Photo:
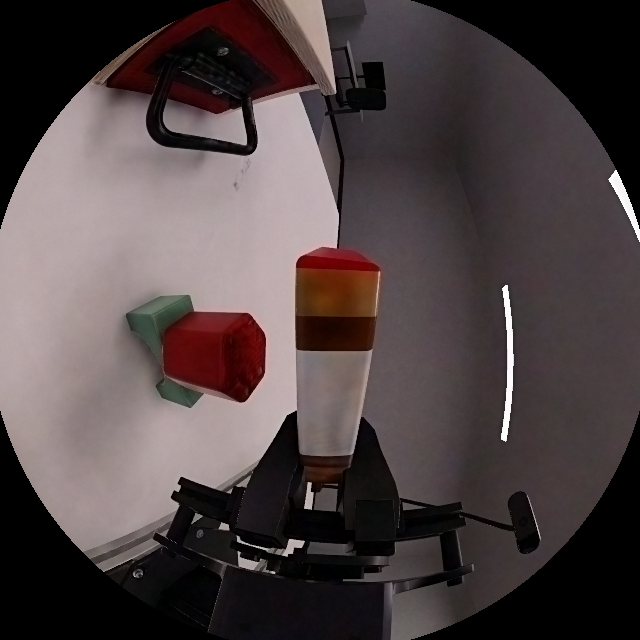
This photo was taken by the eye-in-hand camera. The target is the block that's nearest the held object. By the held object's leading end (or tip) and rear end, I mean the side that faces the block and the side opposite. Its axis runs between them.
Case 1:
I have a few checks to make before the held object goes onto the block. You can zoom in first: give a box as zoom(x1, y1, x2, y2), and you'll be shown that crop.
zoom(90, 230, 420, 560)
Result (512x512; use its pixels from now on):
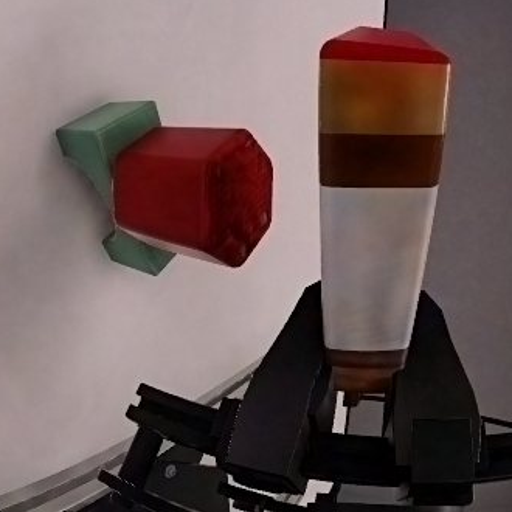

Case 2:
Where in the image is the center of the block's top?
(245, 199)

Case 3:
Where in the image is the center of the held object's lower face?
(337, 207)

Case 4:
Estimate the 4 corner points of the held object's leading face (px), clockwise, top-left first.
(313, 42), (353, 23), (346, 262), (324, 393)

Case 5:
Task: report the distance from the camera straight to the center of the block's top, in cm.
11.0 cm

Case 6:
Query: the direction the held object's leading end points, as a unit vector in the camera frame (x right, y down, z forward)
[-1.00, -0.06, 0.07]

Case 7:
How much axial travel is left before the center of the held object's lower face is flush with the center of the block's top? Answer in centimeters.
3.49 cm

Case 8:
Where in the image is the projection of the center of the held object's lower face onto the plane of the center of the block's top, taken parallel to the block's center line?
(209, 192)

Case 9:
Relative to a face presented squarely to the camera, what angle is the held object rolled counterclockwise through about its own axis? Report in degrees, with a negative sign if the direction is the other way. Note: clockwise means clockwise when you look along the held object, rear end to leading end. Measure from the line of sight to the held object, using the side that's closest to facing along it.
33

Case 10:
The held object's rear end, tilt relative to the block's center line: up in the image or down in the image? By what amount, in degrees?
1° up

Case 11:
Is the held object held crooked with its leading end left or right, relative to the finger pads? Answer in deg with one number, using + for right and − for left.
-89

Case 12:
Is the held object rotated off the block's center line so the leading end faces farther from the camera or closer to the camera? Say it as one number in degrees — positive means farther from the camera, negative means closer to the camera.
-11

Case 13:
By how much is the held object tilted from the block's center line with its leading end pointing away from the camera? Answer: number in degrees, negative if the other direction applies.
-11

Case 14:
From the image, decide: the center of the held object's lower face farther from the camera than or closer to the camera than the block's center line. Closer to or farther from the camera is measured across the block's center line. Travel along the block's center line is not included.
Closer

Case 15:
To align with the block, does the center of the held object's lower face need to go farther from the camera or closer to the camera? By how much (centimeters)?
1.83 cm farther

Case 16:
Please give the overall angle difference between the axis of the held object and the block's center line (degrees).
11

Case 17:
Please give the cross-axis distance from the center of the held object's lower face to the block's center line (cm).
1.84
